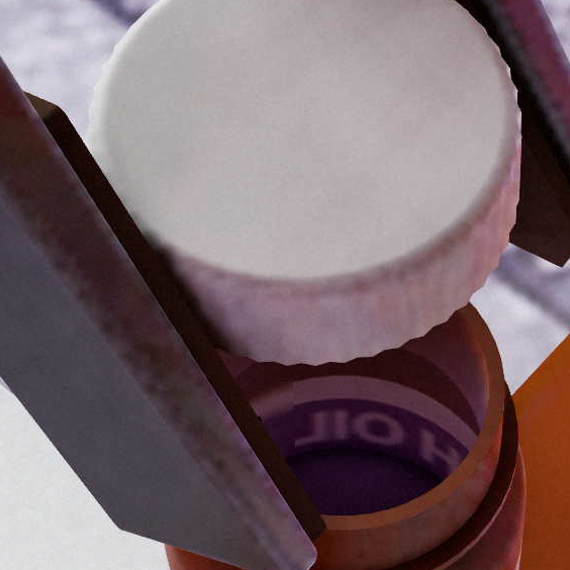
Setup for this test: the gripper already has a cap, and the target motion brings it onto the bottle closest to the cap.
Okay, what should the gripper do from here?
Swing the cap's upper end 2° closer to the camera, pivoting on its leading end. Shift the cap 3 mm right and 2 mm closer to the camera. Then guide it straight on.
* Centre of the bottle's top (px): (342, 385)
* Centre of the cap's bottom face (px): (308, 187)
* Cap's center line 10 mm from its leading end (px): (304, 118)
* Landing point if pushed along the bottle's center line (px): (311, 364)
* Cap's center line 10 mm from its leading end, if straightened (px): (306, 121)
